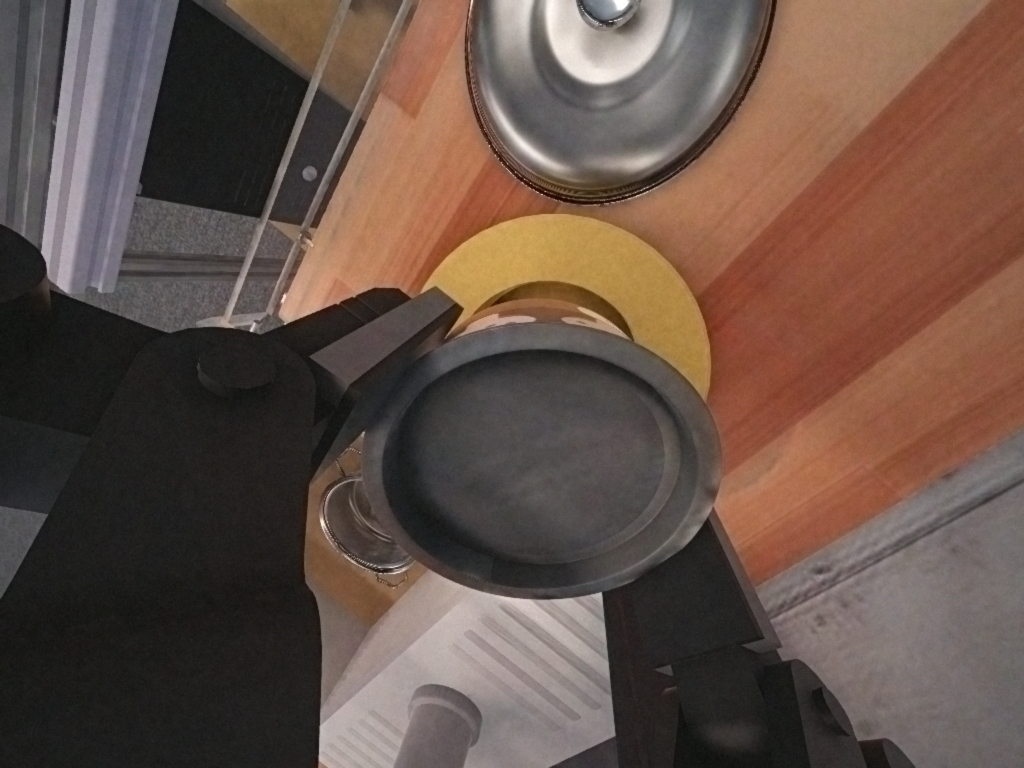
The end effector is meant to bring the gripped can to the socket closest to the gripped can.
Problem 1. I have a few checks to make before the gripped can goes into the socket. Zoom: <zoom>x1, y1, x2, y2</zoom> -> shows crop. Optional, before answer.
<zoom>430, 230, 780, 580</zoom>
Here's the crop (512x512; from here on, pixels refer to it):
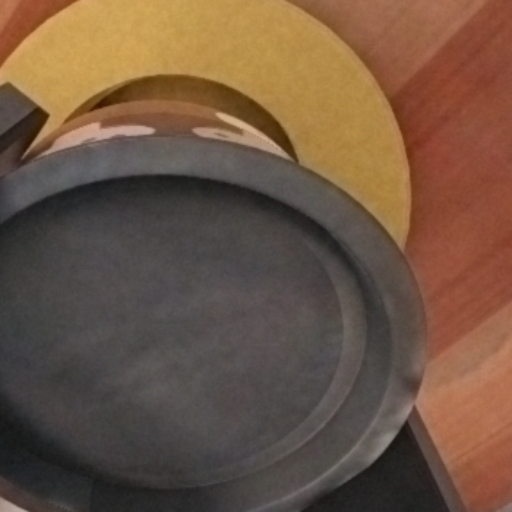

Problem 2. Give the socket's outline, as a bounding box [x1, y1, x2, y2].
[33, 74, 315, 346]

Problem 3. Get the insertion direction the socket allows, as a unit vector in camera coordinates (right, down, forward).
[0.21, -0.30, 0.93]

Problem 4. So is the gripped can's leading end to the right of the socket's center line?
yes

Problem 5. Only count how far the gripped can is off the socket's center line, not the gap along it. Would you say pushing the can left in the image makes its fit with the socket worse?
No

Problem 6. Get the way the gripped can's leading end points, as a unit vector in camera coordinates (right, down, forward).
[0.05, -0.45, 0.89]

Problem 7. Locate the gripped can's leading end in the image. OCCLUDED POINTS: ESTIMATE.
x=152, y=264

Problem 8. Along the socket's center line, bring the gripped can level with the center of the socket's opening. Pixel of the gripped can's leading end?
x=167, y=225

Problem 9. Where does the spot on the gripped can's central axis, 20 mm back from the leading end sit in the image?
x=154, y=334

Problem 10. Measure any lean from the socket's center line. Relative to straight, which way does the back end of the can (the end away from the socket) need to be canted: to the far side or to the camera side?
Camera side

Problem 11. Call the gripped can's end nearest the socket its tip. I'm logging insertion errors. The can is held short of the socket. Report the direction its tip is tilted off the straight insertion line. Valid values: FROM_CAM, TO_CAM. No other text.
TO_CAM

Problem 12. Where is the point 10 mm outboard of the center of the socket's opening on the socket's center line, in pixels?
x=159, y=235

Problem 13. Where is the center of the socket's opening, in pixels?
x=165, y=221

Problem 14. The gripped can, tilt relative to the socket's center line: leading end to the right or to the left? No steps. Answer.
left

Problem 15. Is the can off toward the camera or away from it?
away

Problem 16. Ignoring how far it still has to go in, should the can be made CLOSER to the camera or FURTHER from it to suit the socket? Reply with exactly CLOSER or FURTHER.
CLOSER

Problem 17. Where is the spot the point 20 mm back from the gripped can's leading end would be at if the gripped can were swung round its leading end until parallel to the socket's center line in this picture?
x=133, y=314
